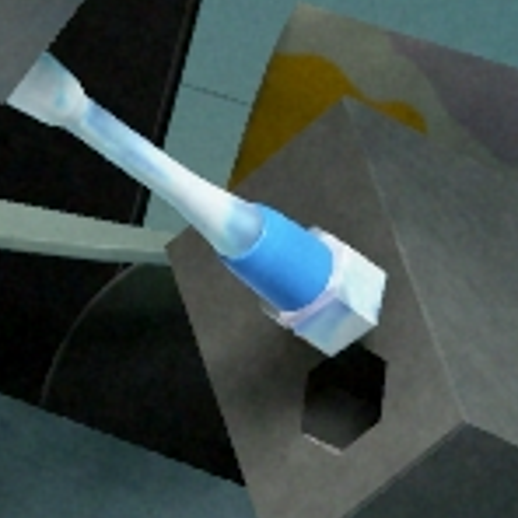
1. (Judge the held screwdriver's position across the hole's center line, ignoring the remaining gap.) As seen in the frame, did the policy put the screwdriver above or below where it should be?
Above
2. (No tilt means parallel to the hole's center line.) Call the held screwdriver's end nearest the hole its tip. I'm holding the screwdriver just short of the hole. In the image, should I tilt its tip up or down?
Up
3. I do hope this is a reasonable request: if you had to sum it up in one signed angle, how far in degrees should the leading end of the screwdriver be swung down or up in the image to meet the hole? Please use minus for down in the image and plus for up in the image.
+7.5°
